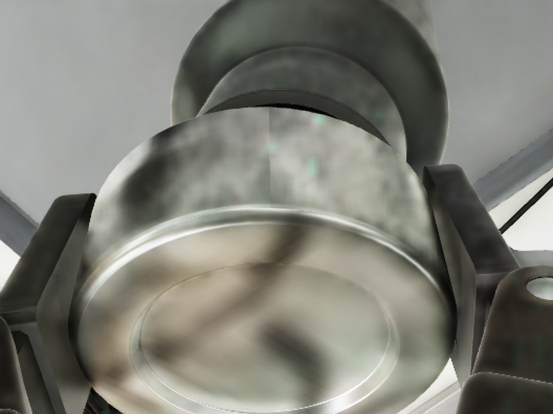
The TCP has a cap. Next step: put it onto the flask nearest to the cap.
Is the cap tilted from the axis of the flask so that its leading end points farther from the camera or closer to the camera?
Closer

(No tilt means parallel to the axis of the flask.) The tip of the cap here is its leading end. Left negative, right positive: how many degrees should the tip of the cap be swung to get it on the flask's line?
11.8°

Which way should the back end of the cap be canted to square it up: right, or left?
It should be canted left.

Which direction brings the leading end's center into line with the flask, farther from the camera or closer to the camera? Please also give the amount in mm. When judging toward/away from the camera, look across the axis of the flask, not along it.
5 mm farther

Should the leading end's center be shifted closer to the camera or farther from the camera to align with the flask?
Farther
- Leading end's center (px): (264, 246)
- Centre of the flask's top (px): (285, 206)
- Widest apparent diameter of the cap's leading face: 343 px
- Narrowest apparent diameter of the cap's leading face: 243 px
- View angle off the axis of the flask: 28.0 deg
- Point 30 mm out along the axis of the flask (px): (264, 288)
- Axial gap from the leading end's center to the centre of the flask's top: 25 mm
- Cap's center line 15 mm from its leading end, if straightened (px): (250, 296)
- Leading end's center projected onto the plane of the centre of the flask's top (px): (283, 182)
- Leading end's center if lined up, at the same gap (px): (267, 273)
